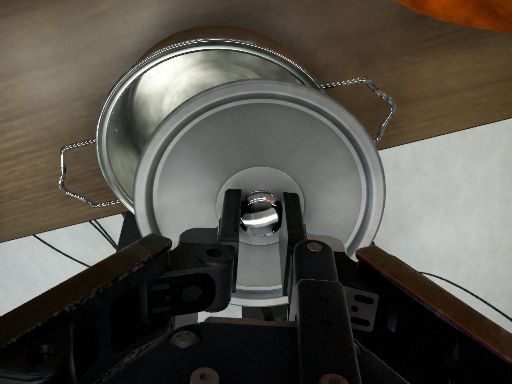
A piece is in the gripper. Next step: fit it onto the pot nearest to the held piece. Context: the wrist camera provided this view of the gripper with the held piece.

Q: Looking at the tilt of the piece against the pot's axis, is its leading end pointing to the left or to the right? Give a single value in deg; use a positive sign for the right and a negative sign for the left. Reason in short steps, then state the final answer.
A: Leading end at x=261, y=196
10 mm back along its center line: x=262, y=207
If it were straight, that would be at x=262, y=212
The difference has a component of 0.2 px to the left
At about 2.65 px/mm, that's 0.2 / 2.65 = 0.1 mm
Its tail end leans asin(0.1 / 10) = 1° that way, so its leading end points to the right
=> 1

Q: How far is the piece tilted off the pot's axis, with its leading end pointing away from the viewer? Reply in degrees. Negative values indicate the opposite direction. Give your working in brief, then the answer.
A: If it were straight, the piece would be seen about 38° from end-on
It's seen about 26° from end-on
Its tail end leans 38 - 26 = 12° toward the viewer, so its leading end points away from the viewer
=> 12

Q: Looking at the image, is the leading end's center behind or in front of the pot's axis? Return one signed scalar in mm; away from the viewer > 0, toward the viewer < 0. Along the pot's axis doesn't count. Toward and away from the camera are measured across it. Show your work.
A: Leading end at x=261, y=196, pot at x=220, y=157
Gap along the axis ≈ 16.2 mm
Pushed straight on, it lands at x=259, y=172
Its miss has a component of 15.8 px away from the viewer
Scale that way ≈ 1.99 px/mm
Offset = 15.8 / 1.99 = 7.9 mm
=> 7.9

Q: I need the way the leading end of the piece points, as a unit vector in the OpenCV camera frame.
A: [-0.03, -0.42, 0.91]

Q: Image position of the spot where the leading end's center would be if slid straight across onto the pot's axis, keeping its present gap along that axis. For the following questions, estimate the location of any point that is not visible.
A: x=219, y=180

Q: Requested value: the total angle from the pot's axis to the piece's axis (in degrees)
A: 13
